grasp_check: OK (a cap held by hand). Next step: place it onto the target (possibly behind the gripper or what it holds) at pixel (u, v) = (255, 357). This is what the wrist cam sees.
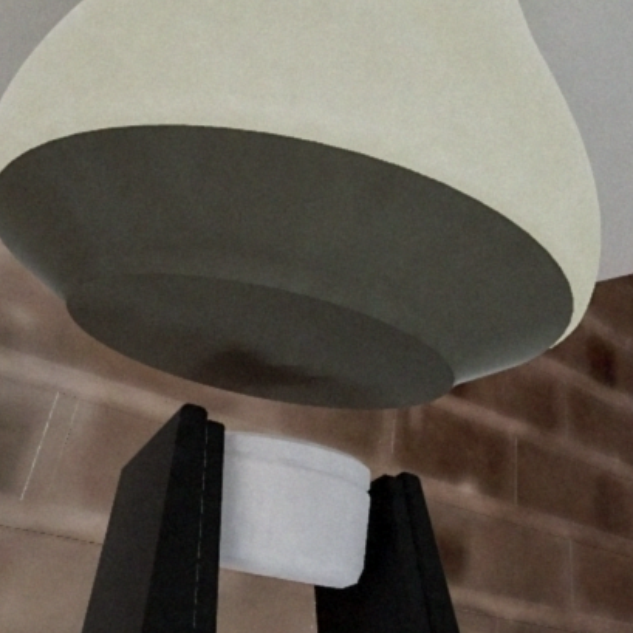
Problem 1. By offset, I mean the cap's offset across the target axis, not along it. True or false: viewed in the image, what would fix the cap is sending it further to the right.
False
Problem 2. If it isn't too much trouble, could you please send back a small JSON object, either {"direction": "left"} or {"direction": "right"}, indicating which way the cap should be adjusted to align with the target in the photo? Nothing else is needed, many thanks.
{"direction": "left"}
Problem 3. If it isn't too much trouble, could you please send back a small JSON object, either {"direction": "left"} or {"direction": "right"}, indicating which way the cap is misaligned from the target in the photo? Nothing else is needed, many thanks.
{"direction": "right"}
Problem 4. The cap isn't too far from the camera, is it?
No, it isn't.
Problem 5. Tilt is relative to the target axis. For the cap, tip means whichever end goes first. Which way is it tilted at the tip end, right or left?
left
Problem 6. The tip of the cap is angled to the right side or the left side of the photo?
It is angled to the left side.
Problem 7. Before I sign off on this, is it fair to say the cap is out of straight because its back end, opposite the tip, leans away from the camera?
No
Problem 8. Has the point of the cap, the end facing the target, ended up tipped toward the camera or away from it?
Away from it
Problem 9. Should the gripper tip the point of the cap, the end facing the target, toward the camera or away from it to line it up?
Toward the camera
